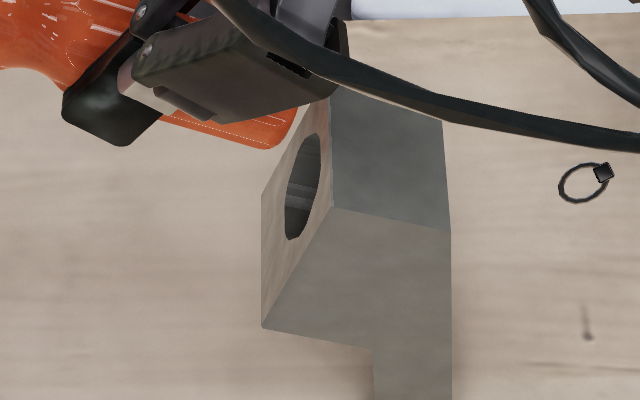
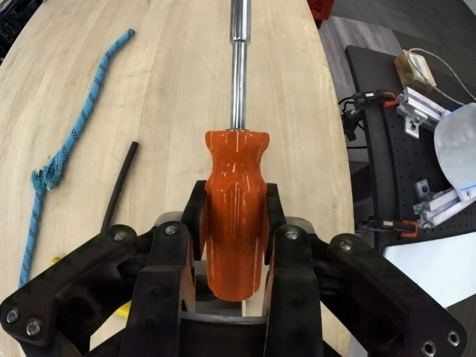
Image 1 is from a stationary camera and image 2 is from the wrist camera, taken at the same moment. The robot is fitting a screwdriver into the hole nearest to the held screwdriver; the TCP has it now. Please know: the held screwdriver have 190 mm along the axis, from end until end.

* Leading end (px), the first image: (291, 103)
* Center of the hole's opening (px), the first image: (302, 186)
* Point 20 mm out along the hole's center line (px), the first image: (232, 171)
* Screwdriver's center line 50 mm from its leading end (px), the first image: (117, 50)
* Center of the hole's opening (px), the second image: (203, 286)
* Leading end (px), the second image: (233, 288)
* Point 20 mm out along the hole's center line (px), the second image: (199, 260)
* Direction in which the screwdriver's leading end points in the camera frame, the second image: [-0.02, 0.98, 0.19]
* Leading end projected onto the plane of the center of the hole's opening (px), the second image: (234, 297)
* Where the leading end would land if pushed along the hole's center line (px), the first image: (313, 108)
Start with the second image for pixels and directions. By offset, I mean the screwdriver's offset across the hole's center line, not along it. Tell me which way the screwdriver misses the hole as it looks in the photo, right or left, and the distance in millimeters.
Right, 18.1 millimeters
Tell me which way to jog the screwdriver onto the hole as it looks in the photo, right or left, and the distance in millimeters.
Left, 18.1 millimeters
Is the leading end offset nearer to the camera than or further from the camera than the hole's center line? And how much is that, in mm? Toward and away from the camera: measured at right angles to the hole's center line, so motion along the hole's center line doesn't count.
Nearer, 13.5 mm
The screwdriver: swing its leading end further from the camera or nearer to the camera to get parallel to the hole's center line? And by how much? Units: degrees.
Nearer, 2°
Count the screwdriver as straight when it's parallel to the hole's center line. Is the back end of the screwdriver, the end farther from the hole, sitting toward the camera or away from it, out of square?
Toward the camera
